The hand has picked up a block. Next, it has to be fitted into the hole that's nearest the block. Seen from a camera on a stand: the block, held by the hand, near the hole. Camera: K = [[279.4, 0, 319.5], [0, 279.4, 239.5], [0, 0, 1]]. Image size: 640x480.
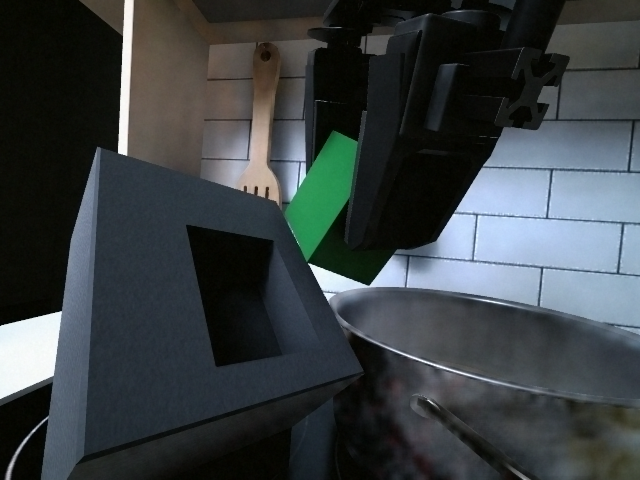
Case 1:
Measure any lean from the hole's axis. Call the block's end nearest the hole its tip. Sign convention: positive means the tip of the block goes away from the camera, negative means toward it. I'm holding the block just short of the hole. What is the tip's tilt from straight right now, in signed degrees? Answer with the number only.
-9
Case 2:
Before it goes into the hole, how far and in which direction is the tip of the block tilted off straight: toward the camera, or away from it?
9° toward the camera
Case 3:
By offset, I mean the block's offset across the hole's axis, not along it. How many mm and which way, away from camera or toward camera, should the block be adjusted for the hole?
32.8 mm toward the camera.
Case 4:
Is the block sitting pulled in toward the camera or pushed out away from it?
Pushed out away from the camera, 32.8 mm.
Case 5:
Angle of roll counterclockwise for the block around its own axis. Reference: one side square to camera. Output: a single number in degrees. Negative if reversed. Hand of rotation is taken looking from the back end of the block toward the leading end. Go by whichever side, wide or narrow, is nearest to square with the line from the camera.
31
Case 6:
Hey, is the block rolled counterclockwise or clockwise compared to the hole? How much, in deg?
18° clockwise
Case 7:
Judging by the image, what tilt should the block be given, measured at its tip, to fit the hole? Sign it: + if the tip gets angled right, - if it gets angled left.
-7°
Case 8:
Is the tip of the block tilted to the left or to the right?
The tip is tilted to the right.
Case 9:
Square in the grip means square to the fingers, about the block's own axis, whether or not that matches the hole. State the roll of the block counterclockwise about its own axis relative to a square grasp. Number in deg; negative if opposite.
0
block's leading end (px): [323, 246]
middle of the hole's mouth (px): [253, 285]
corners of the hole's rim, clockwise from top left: [185, 224], [273, 240], [322, 348], [215, 367]
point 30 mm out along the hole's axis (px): [314, 206]
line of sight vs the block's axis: 73°
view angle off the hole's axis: 49°
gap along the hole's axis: 0.0073 m
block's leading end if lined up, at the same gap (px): [266, 269]
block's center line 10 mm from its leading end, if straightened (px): [339, 227]
